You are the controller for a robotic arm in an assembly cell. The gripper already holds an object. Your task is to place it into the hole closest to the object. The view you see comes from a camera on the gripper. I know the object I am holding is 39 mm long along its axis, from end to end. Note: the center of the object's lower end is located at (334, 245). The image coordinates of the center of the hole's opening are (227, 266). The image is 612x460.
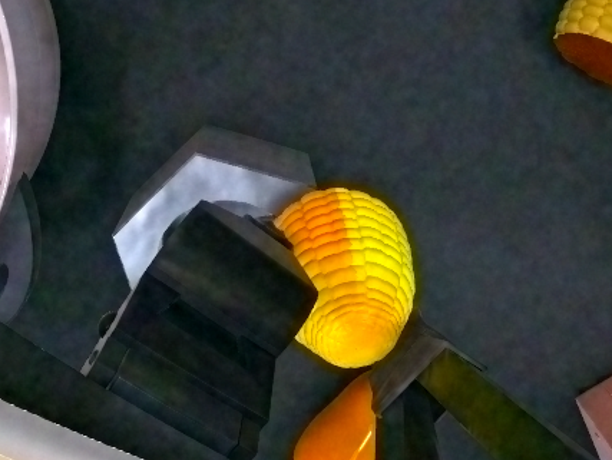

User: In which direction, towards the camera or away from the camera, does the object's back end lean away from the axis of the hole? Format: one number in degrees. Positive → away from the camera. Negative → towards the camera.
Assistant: +11
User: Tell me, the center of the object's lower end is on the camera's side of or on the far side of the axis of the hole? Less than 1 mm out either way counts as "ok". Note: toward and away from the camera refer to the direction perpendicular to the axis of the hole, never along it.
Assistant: camera's side
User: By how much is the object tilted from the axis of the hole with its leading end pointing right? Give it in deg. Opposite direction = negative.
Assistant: -1
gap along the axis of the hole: 3.4 mm
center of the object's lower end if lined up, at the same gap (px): (226, 272)
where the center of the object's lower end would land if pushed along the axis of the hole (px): (333, 240)
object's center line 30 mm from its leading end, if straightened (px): (349, 299)
